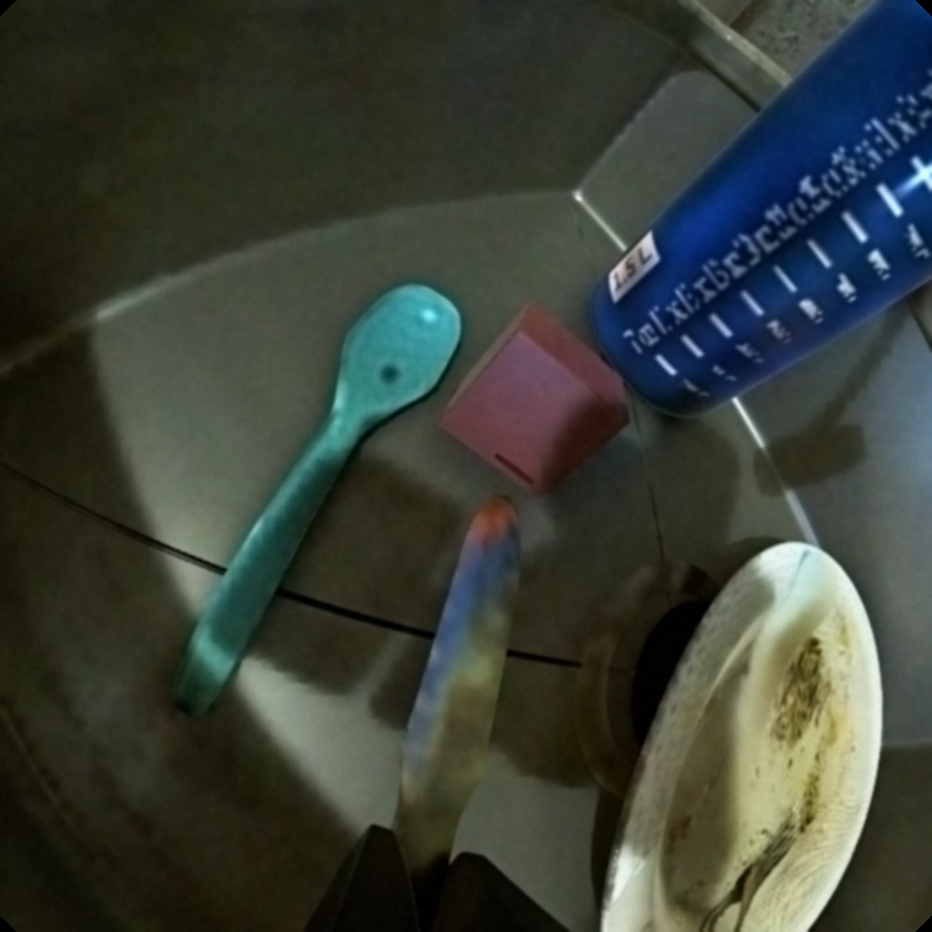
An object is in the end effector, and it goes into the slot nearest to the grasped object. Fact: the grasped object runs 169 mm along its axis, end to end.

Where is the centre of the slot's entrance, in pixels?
(514, 469)
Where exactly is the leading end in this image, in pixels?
(505, 501)
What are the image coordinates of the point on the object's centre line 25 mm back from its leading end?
(491, 563)
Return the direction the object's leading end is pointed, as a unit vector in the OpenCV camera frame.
[0.21, -0.57, 0.79]
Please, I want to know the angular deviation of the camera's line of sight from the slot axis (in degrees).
36°
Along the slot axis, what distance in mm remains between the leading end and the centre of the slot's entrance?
13 mm
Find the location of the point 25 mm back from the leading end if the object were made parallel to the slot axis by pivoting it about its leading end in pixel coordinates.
(489, 563)
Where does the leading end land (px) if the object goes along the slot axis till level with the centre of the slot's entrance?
(512, 476)
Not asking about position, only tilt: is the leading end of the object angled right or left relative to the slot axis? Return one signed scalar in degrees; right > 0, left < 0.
-1
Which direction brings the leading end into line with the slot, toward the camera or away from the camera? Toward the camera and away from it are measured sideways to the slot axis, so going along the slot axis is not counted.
toward
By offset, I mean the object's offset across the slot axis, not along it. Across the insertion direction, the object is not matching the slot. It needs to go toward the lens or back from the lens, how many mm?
Toward the lens, 3 mm.
